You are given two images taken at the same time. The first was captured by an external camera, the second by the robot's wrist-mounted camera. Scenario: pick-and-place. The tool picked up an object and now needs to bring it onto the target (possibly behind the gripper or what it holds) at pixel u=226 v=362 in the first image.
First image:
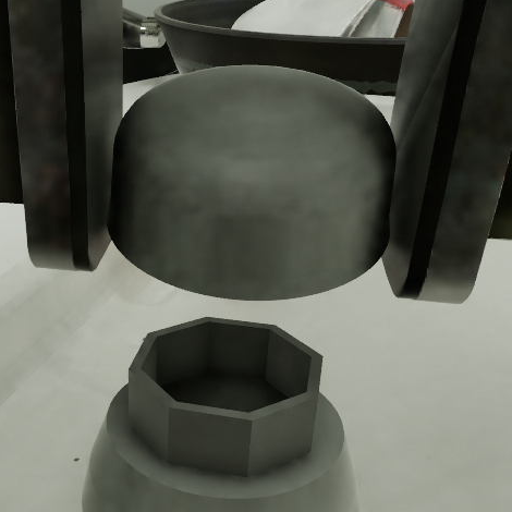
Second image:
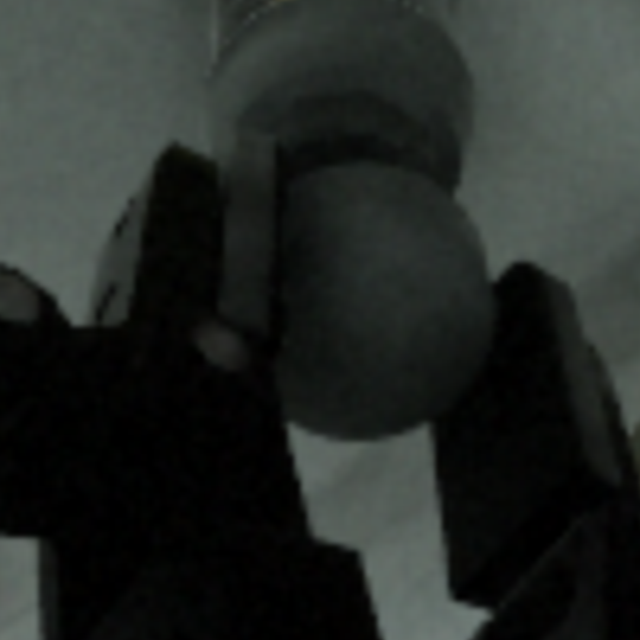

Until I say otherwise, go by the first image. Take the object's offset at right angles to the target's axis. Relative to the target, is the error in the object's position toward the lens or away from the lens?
Toward the lens
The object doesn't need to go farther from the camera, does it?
Yes, it does.
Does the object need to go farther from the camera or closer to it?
Farther from the camera, by 1.5 mm.
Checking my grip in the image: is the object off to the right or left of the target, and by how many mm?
Right, 1.0 mm
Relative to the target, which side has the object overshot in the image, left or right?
Right
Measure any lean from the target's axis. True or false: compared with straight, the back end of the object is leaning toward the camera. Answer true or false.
true
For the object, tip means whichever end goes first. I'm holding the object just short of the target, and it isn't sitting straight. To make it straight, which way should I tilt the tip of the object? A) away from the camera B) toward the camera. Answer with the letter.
B
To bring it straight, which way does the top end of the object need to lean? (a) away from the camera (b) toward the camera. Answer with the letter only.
a
